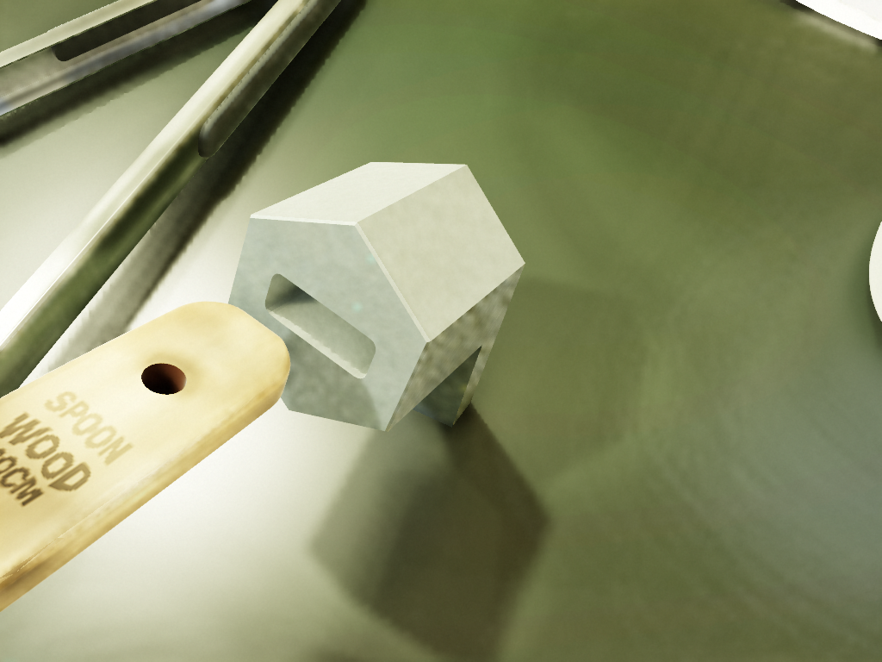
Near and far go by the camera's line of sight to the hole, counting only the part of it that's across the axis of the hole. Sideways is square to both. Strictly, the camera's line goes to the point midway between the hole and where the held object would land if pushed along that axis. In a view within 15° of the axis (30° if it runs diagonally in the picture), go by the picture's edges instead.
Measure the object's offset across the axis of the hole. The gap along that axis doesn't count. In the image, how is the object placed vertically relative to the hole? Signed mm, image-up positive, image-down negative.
+4.1 mm
